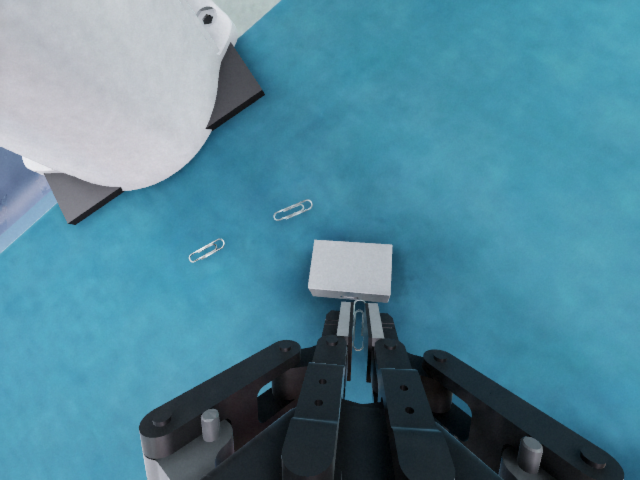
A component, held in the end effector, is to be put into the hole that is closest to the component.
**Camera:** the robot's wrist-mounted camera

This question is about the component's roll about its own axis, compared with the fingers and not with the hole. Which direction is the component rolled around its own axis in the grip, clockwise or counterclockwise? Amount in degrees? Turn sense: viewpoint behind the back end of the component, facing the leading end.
Hard to tell from this view: somewhere between 4° clockwise and 31° counterclockwise. I'd look again from closer, or from another side.
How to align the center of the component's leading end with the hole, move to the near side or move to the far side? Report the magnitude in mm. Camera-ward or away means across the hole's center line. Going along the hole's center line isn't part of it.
Unclear from this view: probably between 1 mm to the near side and 10 mm to the far side. A closer look or another angle would help.
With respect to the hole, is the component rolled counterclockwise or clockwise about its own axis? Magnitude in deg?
Unclear from this view: somewhere between 28° clockwise and 8° counterclockwise. I'd look again from closer, or from another side.
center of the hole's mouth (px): [349, 297]
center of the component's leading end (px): [360, 298]
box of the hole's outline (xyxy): [340, 296, 357, 298]
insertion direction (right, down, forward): [0.12, -0.92, 0.38]
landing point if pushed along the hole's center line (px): [360, 296]
